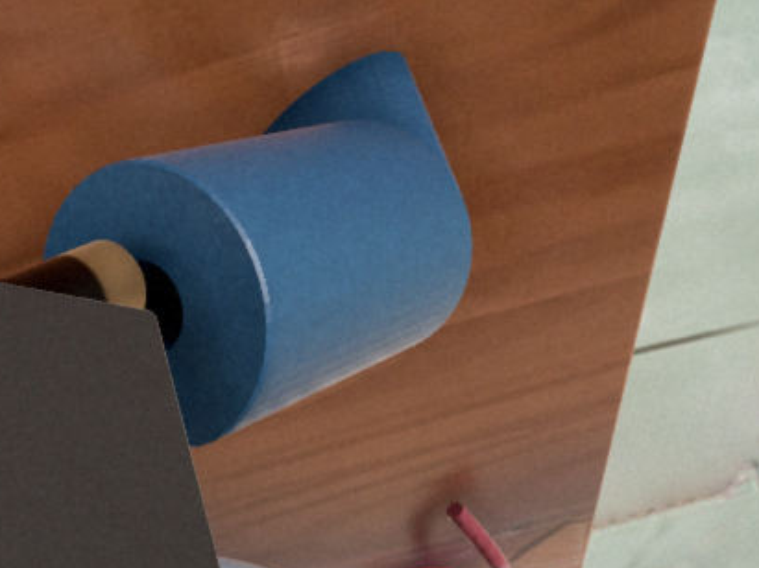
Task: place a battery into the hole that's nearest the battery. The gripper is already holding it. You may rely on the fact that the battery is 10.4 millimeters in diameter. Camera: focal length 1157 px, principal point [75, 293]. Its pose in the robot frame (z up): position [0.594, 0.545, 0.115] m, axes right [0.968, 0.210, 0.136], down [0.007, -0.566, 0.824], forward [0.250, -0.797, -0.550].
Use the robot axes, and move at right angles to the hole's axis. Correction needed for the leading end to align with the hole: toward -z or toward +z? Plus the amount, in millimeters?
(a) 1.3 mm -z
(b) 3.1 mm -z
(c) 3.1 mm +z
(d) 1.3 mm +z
c
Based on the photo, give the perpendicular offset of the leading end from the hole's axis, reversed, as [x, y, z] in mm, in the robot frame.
[0.8, -2.4, 3.1]
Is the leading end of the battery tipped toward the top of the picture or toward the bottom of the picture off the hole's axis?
Up
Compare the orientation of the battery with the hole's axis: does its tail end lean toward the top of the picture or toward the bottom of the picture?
Down
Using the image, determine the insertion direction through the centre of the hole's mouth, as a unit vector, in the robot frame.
[0.84, -0.30, -0.46]
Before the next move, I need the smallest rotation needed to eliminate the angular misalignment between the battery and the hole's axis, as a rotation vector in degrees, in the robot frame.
[-3, -4, -3]
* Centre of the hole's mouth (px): [144, 307]
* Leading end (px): [121, 279]
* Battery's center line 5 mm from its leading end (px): [92, 292]
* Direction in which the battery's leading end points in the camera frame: [0.67, -0.29, 0.68]
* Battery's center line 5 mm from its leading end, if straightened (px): [91, 287]
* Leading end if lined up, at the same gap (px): [127, 313]
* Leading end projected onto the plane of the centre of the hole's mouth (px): [138, 274]
